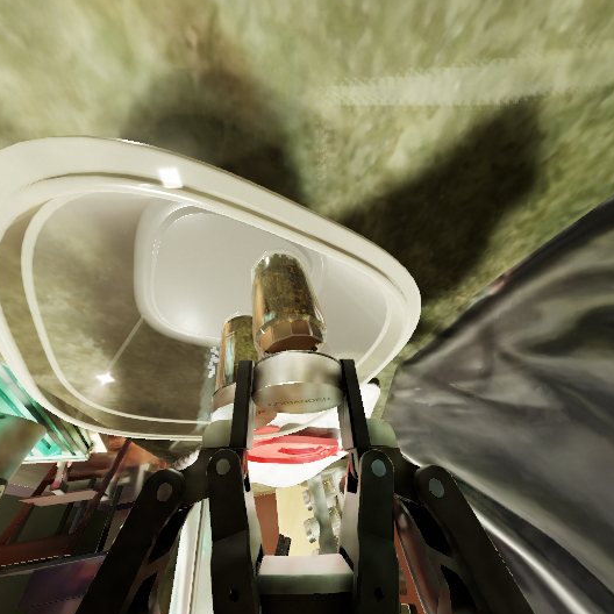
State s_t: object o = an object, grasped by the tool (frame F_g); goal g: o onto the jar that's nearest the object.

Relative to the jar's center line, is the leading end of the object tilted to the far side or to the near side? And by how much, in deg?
7° to the near side

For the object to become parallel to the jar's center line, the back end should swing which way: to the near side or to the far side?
near side

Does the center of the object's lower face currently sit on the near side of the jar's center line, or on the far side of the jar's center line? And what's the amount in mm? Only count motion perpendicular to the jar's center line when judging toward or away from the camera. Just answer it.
2.1 mm to the far side

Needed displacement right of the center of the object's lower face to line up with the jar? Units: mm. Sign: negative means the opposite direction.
-0.1

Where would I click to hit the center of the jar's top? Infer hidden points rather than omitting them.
(294, 359)

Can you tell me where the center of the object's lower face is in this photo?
(297, 372)

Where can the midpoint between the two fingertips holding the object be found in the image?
(297, 362)

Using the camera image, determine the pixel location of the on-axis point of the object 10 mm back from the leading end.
(298, 391)

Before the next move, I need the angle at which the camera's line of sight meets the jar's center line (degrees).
54

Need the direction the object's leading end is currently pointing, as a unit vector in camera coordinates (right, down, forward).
[-0.02, -0.80, 0.61]

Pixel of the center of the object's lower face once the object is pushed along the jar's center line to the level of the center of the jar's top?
(295, 361)

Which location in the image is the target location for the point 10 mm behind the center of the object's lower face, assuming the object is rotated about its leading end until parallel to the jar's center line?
(301, 390)
